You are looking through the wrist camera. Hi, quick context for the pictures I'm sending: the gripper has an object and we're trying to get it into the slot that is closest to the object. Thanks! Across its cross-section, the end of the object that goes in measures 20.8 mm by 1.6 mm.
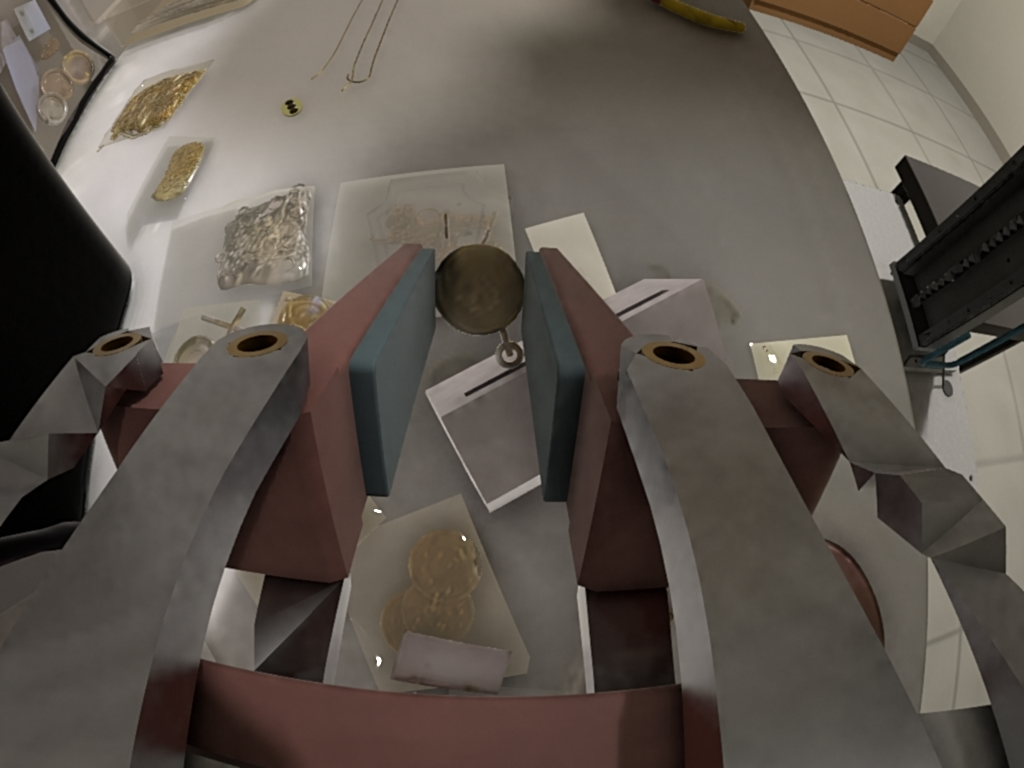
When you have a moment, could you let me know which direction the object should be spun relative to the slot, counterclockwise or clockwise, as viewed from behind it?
Counterclockwise
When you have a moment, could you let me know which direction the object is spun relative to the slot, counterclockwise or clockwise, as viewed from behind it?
Clockwise
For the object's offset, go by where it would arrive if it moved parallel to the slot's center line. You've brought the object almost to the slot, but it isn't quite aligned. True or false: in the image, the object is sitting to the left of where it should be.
False
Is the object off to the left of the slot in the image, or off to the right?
It's off to the right.
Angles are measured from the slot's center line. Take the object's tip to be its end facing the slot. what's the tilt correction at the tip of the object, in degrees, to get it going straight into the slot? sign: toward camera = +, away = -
+9°
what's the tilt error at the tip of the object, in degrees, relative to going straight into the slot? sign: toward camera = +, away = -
-9°
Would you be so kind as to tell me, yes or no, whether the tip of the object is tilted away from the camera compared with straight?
Yes
